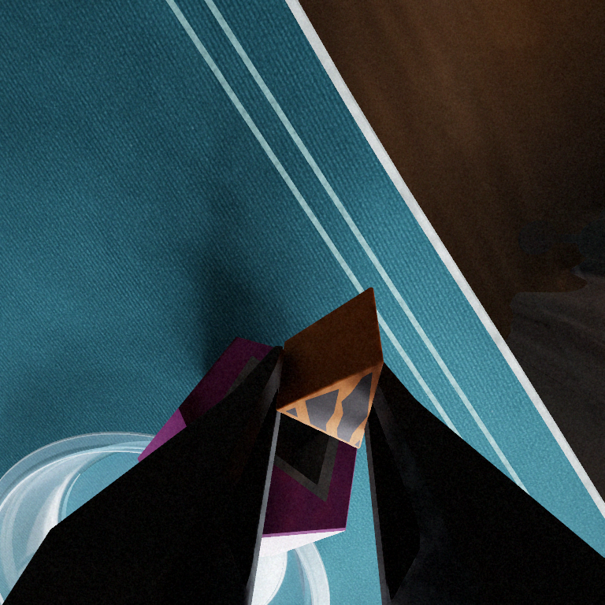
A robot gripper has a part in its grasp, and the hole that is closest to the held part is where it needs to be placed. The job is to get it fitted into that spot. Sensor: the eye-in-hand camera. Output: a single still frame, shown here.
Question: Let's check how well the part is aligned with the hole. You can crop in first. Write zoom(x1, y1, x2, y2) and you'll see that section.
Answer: zoom(130, 230, 410, 510)
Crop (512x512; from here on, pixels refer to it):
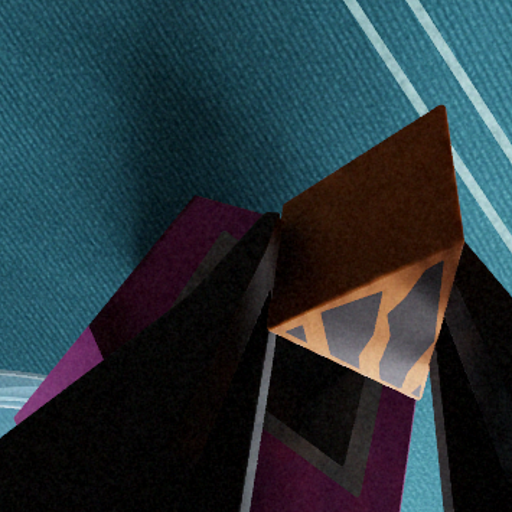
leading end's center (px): (349, 302)
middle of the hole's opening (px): (284, 350)
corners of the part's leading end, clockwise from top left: (281, 203), (410, 282), (417, 401), (264, 330)
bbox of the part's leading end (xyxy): [264, 203, 417, 401]
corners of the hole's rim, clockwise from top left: (234, 251), (370, 356), (343, 467), (177, 344)
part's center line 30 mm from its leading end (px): (470, 250)
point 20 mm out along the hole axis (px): (338, 309)
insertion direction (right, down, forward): [-0.57, 0.62, 0.53]
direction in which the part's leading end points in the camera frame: [-0.69, 0.48, 0.55]
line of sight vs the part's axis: 51°
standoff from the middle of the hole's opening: 19.9 mm
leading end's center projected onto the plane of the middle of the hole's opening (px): (296, 342)
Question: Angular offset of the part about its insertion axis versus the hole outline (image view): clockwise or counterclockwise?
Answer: counterclockwise
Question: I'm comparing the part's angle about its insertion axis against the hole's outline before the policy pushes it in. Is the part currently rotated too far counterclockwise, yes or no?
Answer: Yes.
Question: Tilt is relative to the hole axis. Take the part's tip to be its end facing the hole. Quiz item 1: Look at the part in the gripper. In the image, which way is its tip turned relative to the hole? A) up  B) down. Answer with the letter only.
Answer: A
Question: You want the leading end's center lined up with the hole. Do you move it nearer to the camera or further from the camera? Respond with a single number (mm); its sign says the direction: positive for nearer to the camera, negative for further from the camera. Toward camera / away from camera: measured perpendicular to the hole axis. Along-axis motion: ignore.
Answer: 4.1
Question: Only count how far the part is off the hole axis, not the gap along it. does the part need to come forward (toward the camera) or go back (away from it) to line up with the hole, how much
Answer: forward, 4.1 mm
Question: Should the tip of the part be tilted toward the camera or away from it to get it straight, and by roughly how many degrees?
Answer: Away from the camera, 2°
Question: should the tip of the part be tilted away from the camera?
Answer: yes
